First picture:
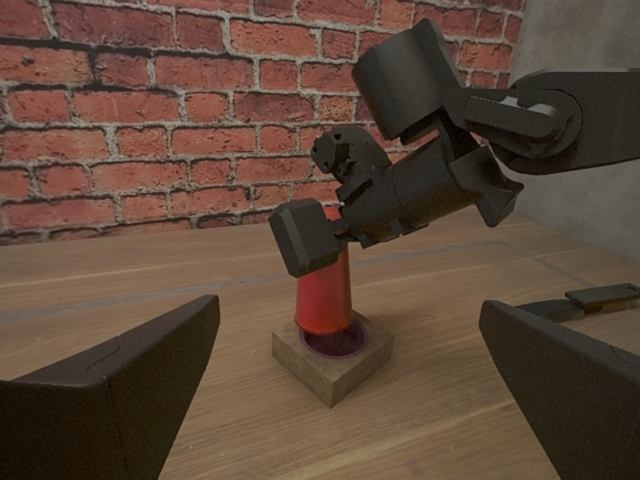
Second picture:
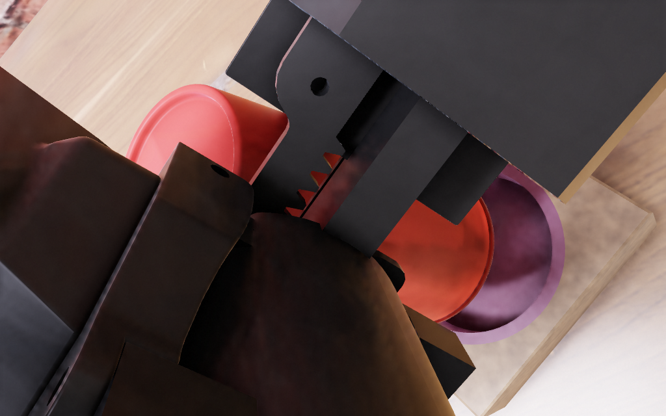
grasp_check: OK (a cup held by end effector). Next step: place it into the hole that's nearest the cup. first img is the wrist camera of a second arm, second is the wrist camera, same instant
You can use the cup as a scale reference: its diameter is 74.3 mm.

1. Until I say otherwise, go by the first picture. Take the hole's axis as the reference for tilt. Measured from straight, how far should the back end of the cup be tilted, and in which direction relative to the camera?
2°, toward the camera
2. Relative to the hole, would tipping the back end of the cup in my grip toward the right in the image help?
Yes
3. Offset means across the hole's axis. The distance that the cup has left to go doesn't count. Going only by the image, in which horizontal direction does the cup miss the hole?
Leftward
